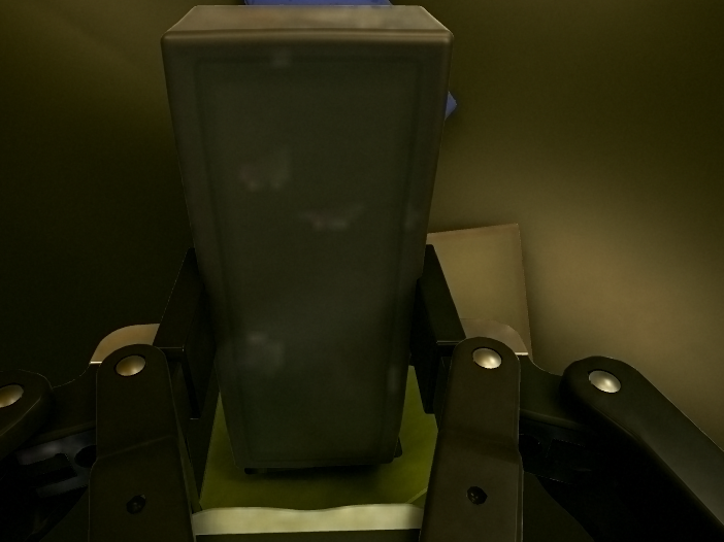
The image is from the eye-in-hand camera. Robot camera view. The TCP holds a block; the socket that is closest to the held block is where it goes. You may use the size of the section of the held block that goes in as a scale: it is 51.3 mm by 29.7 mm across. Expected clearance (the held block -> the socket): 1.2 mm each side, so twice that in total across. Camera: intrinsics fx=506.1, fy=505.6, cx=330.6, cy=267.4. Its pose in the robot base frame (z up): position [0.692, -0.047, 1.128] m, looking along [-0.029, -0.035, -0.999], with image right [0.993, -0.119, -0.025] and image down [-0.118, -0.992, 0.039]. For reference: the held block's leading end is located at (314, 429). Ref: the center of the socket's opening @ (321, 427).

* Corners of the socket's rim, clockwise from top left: (252, 401), (389, 385), (403, 456), (244, 475)
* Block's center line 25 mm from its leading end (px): (313, 379)
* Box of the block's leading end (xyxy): [235, 393, 393, 471]
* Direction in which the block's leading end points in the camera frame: [-0.01, 0.81, 0.59]
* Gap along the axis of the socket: 8.8 mm
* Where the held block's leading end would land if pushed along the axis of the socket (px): (317, 446)
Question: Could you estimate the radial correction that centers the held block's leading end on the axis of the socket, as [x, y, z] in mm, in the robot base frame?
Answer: [1.6, 4.1, -6.7]
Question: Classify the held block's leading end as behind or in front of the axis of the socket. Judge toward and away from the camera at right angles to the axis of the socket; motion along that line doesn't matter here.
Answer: In front
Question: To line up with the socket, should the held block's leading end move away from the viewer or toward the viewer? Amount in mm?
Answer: 7.6 mm away
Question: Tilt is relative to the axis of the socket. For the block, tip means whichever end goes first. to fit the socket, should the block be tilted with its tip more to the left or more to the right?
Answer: right
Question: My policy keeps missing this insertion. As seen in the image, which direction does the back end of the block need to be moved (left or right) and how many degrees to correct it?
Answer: Left, 7 degrees
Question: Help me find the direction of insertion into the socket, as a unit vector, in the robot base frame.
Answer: [0.00, -0.86, -0.52]
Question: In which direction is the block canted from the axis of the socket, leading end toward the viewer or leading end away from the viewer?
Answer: Away
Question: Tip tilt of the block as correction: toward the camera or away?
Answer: As correction, the tip should be tilted 4° toward the camera.
